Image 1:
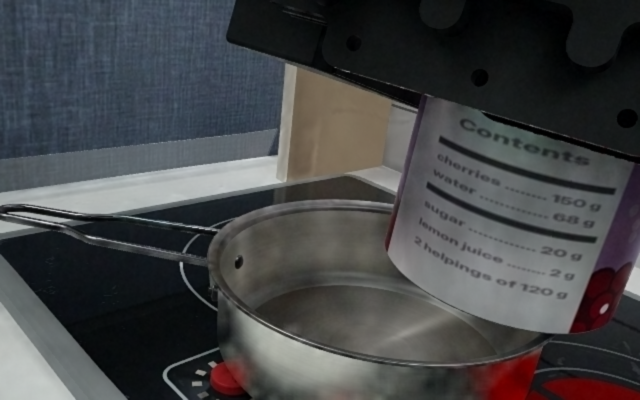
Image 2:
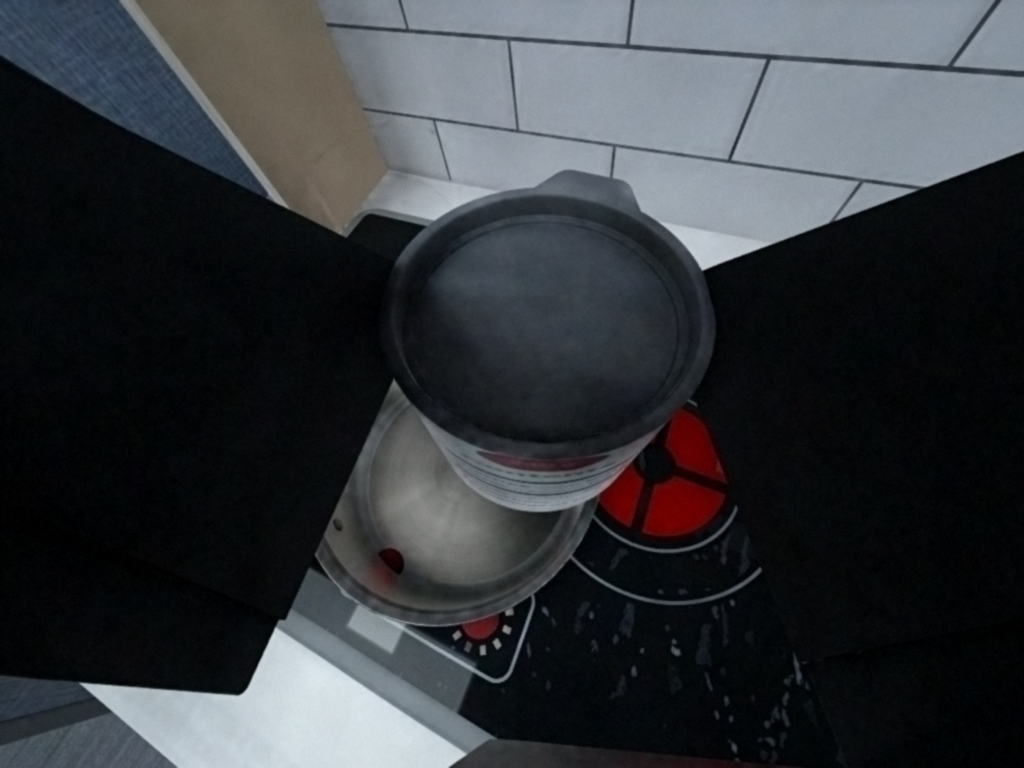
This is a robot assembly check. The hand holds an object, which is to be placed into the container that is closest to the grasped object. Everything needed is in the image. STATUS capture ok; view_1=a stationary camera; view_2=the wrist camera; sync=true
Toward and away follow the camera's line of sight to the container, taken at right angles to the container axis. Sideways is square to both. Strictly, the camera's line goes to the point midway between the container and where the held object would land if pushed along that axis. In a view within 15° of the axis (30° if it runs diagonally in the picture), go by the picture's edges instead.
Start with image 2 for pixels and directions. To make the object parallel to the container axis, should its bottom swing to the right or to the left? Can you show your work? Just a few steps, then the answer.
Bottom at [536, 408]
50 mm back along its center line: [542, 311]
If it were straight, that would be at [521, 312]
The difference has a component of 18.7 px to the right
At about 4.84 px/mm, that's 18.7 / 4.84 = 3.9 mm
Its back end leans asin(3.9 / 50) = 4° that way, so its bottom points to the left
=> Right
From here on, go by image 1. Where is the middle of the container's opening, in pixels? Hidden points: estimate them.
[384, 262]
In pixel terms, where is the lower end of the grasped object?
[496, 268]
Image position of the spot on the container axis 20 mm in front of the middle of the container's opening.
[395, 196]
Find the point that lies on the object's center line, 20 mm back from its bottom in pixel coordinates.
[517, 203]
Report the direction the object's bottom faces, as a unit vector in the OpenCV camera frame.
[-0.19, 0.91, 0.37]
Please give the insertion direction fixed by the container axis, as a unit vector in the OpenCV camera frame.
[-0.11, 0.93, 0.34]
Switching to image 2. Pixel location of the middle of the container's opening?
[447, 446]
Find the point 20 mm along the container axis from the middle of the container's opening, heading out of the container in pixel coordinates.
[428, 423]
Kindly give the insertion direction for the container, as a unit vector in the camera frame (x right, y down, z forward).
[0.12, 0.45, 0.89]
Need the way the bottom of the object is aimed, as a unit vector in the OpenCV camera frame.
[0.03, 0.45, 0.89]
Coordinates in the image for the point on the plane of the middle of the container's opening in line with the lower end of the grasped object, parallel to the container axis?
[537, 411]
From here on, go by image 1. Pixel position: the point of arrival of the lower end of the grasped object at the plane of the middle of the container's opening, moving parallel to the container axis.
[494, 277]
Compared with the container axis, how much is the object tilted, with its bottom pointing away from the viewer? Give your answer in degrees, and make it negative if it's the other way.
1
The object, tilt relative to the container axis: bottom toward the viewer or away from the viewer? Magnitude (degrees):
1° away
